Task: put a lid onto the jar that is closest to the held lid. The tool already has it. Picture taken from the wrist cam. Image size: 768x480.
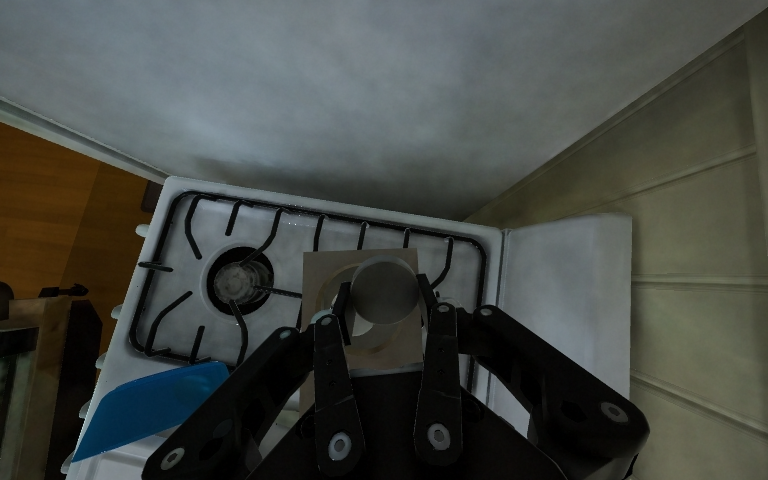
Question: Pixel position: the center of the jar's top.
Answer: x=353, y=311

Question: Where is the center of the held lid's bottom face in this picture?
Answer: x=384, y=285

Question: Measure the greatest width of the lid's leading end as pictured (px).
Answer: 65 px

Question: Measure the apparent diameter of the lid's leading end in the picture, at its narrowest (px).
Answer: 60 px

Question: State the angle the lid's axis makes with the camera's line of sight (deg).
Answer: 22.9 degrees

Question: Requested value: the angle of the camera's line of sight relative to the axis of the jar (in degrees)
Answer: 12.5 degrees

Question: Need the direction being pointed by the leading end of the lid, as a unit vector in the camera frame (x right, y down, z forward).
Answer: [-0.03, -0.20, 0.98]

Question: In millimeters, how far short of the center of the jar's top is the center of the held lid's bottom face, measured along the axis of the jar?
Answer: Unclear when looking along the axis: roughly 30 to 50 mm. A side view would settle it.

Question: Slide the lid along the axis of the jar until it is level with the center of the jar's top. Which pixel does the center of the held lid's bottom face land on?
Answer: x=385, y=283

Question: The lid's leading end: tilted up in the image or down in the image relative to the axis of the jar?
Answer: up

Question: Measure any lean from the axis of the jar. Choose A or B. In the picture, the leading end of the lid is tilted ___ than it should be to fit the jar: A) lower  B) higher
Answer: B

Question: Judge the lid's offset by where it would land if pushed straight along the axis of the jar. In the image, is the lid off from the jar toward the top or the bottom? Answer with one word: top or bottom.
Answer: top

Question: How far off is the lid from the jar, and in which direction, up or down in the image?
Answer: 22.4 mm up

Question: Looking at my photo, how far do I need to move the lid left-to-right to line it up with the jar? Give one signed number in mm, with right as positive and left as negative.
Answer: -25.7 mm
